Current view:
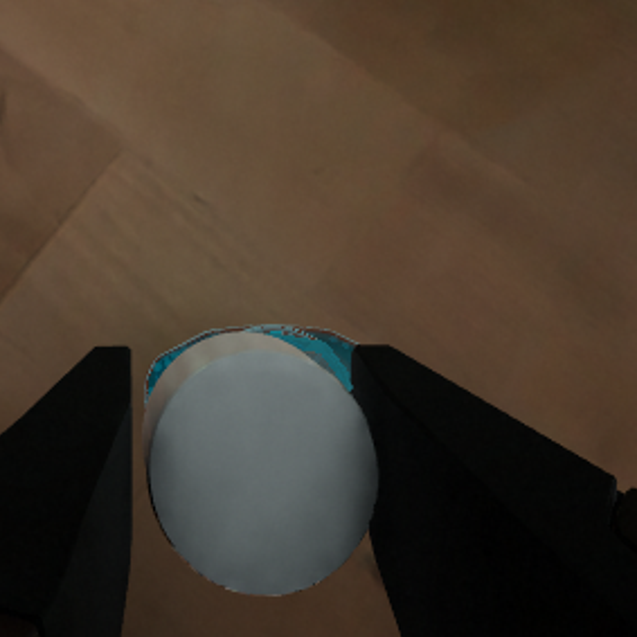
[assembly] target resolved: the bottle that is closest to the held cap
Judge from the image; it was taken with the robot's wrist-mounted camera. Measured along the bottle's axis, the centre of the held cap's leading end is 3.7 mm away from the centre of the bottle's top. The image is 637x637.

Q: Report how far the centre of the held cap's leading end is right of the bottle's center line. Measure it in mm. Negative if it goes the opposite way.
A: -6

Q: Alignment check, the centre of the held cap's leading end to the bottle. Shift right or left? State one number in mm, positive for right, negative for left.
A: 6

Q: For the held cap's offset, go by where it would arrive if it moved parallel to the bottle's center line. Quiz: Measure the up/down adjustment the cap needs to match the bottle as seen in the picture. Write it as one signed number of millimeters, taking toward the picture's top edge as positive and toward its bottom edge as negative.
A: +3 mm

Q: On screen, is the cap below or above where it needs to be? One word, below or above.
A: below

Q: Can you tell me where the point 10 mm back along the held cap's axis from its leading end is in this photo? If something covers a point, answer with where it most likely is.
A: (254, 454)

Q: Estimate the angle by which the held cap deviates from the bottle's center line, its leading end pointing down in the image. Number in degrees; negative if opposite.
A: -4.6

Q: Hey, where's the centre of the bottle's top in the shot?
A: (288, 409)

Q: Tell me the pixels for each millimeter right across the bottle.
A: 8.6

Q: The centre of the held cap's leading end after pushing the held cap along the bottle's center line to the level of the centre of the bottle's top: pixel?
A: (242, 434)

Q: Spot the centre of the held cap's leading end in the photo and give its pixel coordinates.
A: (244, 437)

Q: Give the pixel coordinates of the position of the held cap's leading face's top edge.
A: (241, 331)

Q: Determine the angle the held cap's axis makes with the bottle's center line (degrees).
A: 5.1
